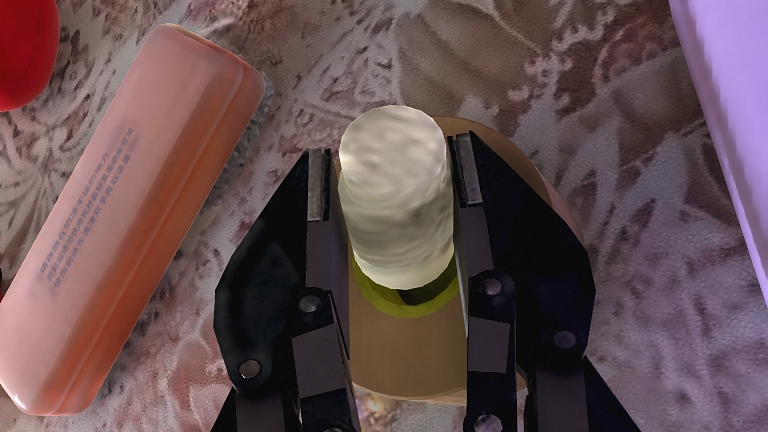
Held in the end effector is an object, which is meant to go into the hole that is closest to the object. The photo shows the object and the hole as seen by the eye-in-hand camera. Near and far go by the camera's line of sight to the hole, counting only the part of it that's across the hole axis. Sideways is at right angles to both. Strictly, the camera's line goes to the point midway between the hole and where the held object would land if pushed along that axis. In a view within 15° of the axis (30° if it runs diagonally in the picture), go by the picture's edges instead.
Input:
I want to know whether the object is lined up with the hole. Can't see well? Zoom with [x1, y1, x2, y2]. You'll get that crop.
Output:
[210, 60, 510, 360]
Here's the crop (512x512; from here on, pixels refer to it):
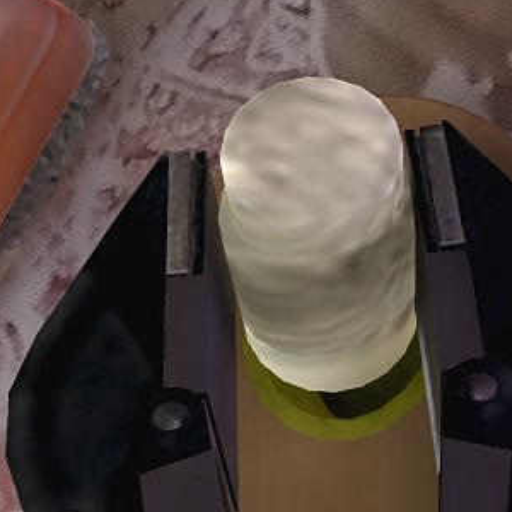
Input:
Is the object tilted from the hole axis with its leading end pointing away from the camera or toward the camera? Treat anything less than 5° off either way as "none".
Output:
away
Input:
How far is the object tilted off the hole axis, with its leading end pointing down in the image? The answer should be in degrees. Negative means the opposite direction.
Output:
+23
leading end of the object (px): [331, 317]
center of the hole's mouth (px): [343, 323]
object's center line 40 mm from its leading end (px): [312, 162]
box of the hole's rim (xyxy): [260, 232, 433, 419]
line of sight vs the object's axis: 28°
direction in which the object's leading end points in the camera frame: [0.08, 0.51, 0.86]
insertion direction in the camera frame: [0.46, 0.27, 0.85]
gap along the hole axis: 5.2 mm
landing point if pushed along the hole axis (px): [345, 325]
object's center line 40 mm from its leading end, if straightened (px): [187, 240]
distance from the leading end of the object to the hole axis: 0.4 mm
